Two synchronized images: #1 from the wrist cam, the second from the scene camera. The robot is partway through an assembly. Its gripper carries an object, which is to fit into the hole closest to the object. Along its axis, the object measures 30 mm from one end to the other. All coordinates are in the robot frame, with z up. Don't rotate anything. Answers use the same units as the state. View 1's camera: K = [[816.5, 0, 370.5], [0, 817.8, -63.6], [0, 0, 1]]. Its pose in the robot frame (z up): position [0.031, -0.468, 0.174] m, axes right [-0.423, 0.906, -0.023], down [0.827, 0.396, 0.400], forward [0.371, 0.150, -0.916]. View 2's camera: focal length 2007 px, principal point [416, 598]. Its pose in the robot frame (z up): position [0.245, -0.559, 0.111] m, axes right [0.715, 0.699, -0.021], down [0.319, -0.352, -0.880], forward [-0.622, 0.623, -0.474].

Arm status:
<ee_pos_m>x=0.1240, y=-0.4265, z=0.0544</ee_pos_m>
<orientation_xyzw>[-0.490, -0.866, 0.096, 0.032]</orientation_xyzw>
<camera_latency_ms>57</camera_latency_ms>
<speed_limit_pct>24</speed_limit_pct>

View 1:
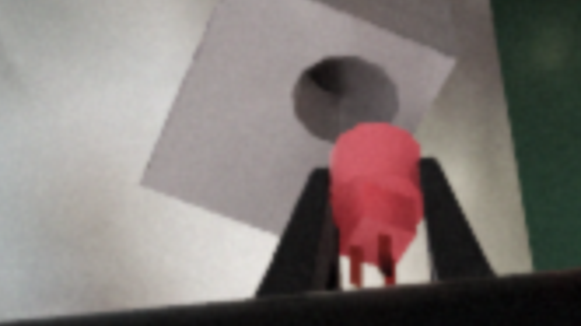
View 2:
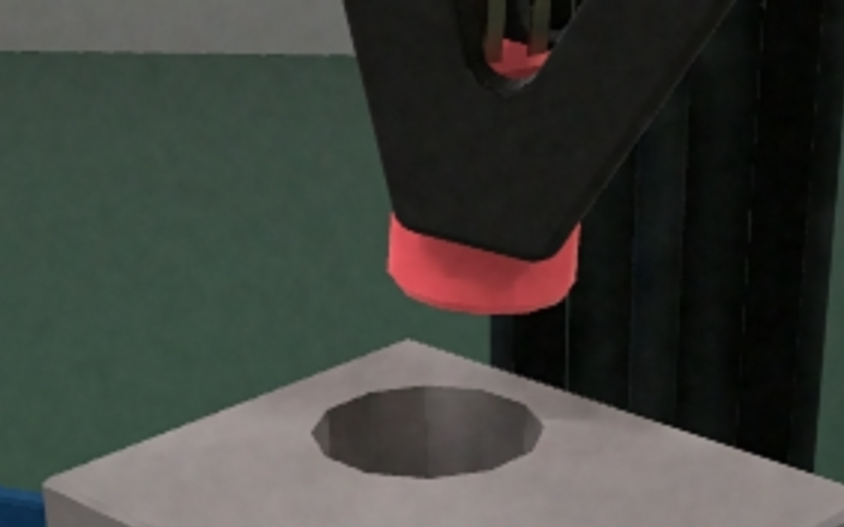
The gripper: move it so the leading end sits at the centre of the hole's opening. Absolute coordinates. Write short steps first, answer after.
Now at x=0.1240, y=-0.4265, z=0.0544
Move by x=-0.0003, y=-0.0073, z=-0.0124
x: 0.1240 - 0.0003 = 0.1237
y: -0.4265 - 0.0073 = -0.4338
z: 0.0544 - 0.0124 = 0.0420
So: x=0.1237, y=-0.4338, z=0.0420

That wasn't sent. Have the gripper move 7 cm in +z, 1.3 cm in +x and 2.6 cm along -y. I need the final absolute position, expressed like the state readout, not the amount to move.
x=0.1370, y=-0.4525, z=0.1244
